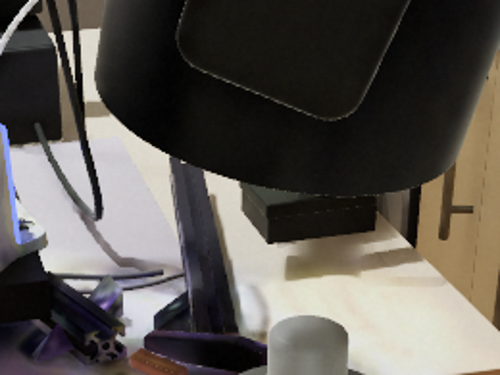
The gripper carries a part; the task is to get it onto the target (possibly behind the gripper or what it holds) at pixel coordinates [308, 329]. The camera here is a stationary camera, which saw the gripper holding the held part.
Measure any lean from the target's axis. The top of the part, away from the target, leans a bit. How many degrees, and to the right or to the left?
12° to the right
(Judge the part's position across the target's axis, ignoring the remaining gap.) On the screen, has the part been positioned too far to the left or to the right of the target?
It has been positioned too far to the left.
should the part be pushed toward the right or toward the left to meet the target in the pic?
toward the right
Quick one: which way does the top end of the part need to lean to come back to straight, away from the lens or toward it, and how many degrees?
Away from the lens, 7°
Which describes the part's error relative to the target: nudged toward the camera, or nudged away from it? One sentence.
It's nudged away from the camera.
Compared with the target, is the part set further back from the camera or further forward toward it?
Further back
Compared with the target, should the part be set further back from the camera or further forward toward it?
Further forward
